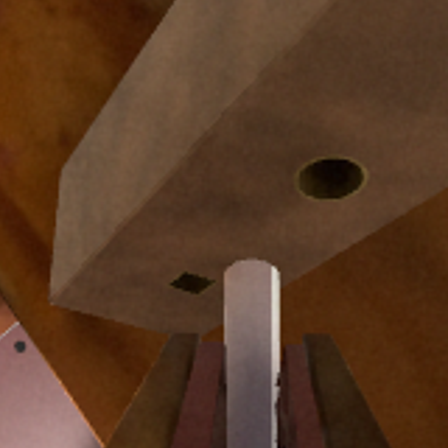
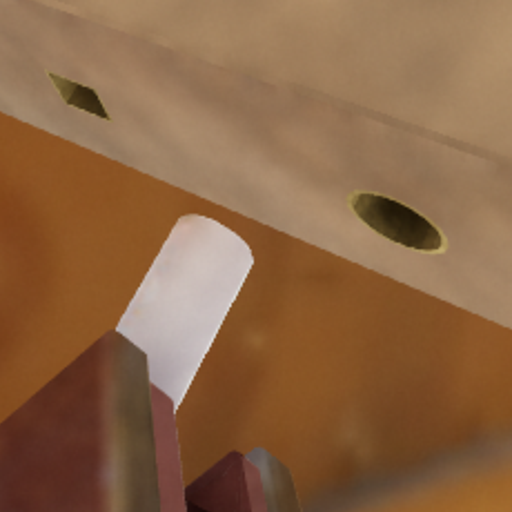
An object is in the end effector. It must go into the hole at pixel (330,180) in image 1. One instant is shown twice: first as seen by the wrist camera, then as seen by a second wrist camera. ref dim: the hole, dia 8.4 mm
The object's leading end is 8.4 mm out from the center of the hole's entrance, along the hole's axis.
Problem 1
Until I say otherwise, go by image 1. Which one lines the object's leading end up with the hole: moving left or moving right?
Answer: Right
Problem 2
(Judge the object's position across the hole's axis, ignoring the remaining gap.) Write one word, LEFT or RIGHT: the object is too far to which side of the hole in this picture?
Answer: LEFT
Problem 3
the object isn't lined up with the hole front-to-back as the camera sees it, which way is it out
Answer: back, away from the camera
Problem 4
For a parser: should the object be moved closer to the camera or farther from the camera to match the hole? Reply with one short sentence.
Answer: It should be moved closer to the camera.
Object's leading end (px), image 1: (251, 271)
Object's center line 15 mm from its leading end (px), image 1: (250, 375)
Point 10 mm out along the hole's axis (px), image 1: (332, 250)
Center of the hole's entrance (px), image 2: (395, 222)
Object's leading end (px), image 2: (218, 235)
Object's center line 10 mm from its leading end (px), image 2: (159, 343)
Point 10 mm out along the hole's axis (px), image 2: (348, 328)
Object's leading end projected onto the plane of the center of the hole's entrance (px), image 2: (262, 154)
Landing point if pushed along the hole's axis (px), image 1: (252, 216)
